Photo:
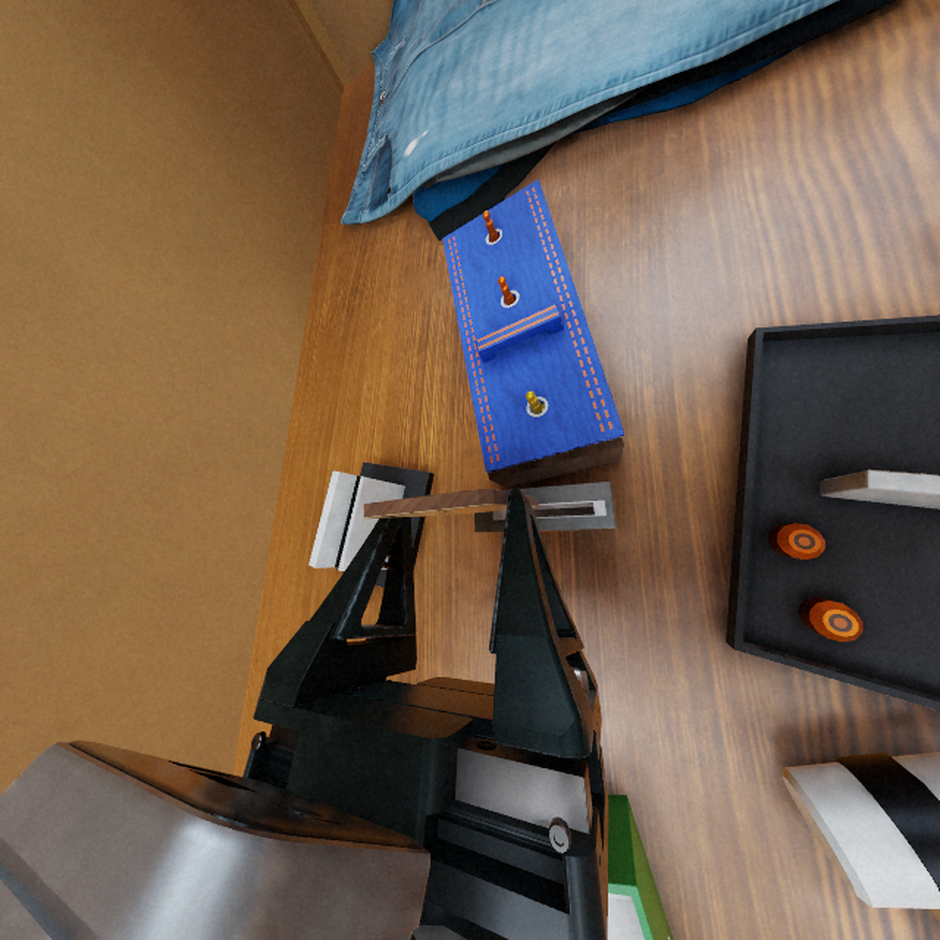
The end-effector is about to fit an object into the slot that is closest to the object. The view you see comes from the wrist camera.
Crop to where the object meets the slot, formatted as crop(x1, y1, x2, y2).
crop(330, 380, 610, 660)
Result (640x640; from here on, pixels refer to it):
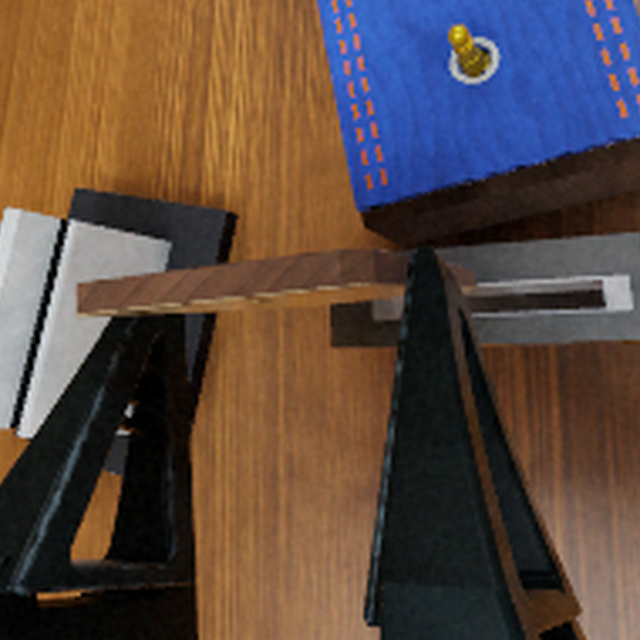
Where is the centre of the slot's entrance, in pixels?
[491, 299]
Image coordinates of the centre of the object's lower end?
[382, 289]
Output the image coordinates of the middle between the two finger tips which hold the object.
[281, 279]
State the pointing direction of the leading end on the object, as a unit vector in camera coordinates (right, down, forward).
[0.38, 0.12, 0.92]
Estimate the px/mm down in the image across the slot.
3.5
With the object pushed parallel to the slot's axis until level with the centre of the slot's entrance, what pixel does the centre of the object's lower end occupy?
[384, 289]
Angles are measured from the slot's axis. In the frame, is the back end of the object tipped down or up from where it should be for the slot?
down
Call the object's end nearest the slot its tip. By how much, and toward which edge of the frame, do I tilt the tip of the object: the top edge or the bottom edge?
4° toward the bottom edge
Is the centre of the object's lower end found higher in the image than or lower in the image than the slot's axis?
Higher
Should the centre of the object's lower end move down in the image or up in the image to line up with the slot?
Down
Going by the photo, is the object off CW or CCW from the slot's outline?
It's off 2° CCW.
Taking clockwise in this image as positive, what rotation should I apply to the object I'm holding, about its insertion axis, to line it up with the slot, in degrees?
+2°
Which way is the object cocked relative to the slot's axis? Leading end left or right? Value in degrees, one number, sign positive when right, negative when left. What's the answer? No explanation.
-1
